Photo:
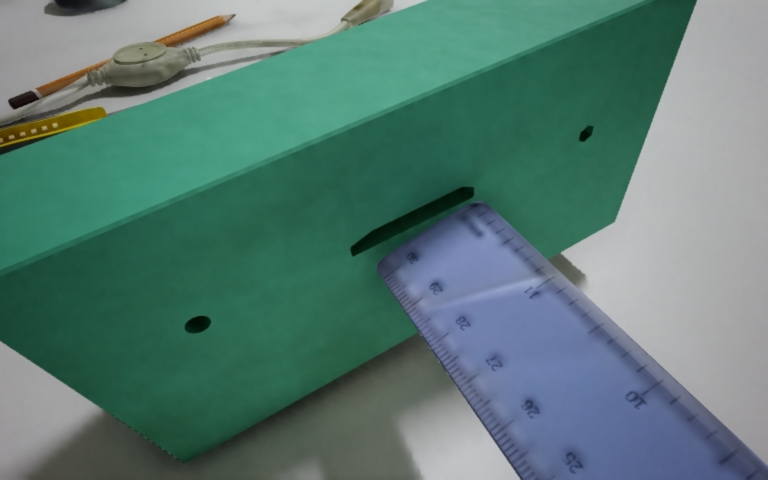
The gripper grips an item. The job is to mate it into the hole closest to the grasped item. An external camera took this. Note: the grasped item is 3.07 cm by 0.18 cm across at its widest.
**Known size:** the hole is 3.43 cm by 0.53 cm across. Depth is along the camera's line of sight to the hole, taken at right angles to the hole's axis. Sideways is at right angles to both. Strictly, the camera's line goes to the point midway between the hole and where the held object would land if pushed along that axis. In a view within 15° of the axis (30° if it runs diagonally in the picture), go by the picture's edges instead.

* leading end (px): (425, 230)
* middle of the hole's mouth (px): (414, 218)
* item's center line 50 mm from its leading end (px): (577, 406)
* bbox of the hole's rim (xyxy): [351, 186, 473, 255]
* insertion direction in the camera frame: [-0.48, -0.62, 0.62]
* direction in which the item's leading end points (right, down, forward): [-0.47, -0.62, 0.64]
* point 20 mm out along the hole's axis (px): (464, 274)
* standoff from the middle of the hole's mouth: 2.2 mm
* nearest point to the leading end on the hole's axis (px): (419, 223)
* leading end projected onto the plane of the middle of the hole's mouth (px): (420, 225)
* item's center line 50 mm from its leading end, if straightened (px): (579, 406)
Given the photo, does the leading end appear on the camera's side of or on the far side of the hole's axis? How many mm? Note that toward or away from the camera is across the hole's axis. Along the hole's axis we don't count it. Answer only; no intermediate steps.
far side, 3.5 mm
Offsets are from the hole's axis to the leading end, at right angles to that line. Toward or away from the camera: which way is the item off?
Away from the camera
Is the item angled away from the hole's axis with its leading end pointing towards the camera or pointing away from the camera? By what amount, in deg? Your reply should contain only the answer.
away, 1.1 degrees
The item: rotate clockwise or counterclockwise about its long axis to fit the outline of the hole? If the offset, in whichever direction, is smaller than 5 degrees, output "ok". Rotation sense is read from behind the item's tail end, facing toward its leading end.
clockwise
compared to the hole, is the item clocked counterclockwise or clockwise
counterclockwise
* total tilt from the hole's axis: 1.2 degrees
